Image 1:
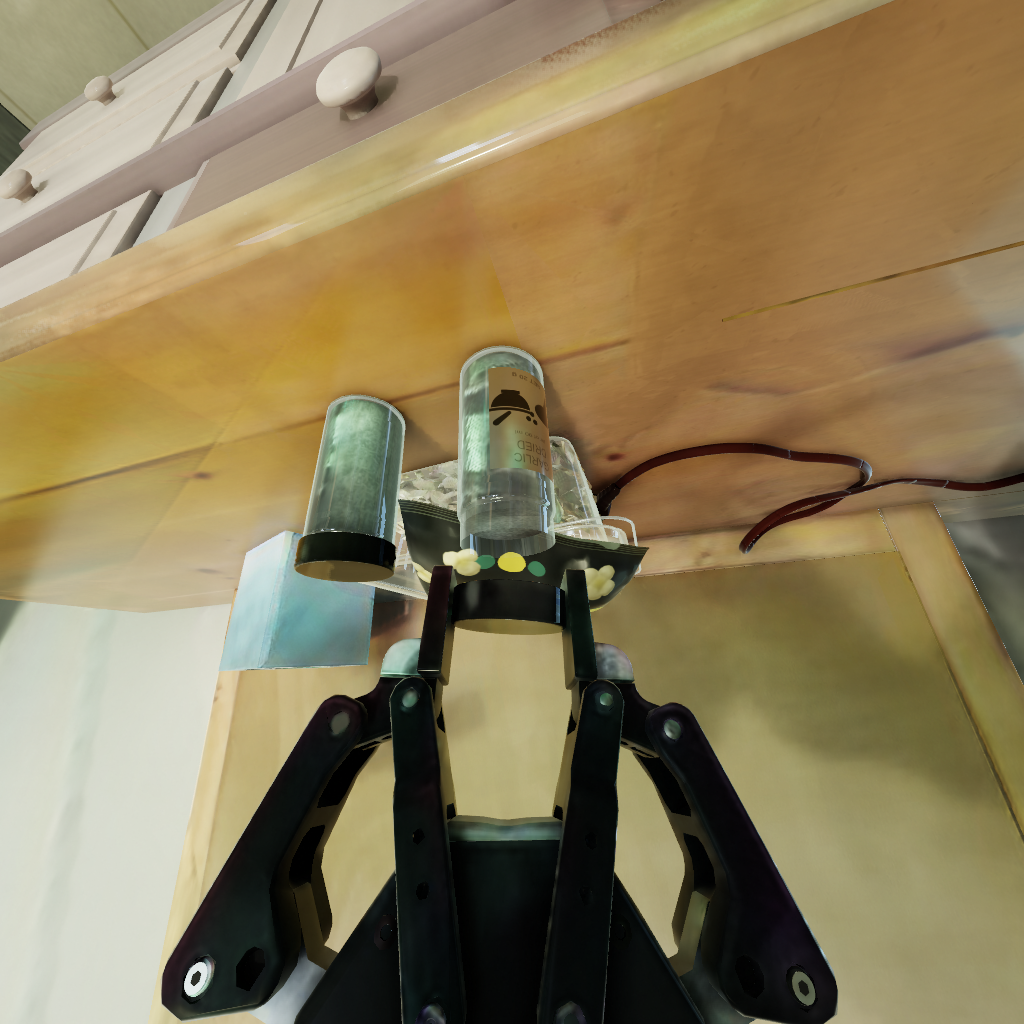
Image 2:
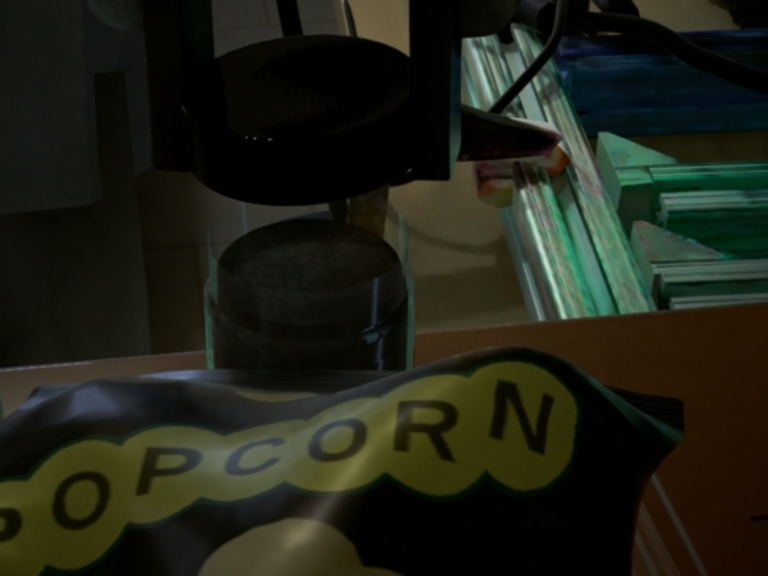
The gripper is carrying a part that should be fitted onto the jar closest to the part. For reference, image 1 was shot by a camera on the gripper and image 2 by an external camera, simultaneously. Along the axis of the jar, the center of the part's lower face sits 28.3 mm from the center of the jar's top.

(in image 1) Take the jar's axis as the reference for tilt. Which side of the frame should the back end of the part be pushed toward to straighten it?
Right
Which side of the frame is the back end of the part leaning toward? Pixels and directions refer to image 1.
Left
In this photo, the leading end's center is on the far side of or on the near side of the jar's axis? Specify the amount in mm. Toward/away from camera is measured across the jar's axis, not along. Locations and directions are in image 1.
far side, 0.5 mm
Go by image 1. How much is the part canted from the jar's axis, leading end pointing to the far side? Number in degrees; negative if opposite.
2
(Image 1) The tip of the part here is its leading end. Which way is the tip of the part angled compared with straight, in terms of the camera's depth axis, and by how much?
Away from the camera, 2°
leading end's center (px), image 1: (510, 593)
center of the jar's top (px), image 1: (507, 525)
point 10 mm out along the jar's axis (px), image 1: (507, 548)
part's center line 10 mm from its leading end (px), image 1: (508, 619)
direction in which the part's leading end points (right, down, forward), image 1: [0.05, -0.90, 0.42]
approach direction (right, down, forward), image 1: [-0.04, -0.92, 0.39]
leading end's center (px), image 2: (307, 146)
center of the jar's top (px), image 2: (309, 269)
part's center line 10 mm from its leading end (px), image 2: (302, 98)
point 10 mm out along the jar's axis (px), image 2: (308, 227)
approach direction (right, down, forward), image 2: [-0.01, 0.81, 0.58]
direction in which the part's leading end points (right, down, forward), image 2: [0.07, 0.84, 0.54]
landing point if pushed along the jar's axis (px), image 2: (309, 271)
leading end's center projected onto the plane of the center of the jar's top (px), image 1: (507, 526)
